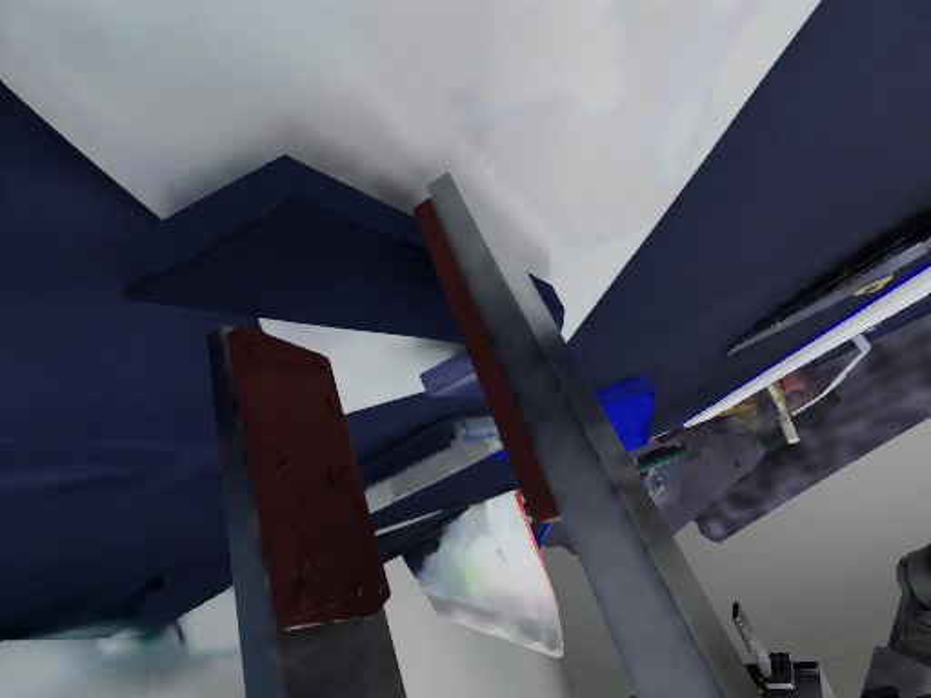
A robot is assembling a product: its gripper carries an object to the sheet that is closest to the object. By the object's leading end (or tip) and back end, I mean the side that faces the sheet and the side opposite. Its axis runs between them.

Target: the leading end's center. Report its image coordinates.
[466, 321]

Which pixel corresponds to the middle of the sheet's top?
[450, 277]

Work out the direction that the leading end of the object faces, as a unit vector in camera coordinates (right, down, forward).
[-0.39, -0.87, 0.30]

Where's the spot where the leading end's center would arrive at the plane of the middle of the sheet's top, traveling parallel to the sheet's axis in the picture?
[455, 292]

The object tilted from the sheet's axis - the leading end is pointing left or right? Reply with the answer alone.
Left

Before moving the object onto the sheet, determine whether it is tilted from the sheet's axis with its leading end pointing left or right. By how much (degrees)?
3 deg left

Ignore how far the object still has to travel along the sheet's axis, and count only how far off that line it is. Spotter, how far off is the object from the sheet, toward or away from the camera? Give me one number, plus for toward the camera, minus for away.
-8.0 mm

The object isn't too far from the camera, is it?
Yes, it is.

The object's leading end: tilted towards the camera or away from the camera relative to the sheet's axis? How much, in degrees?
1 deg towards
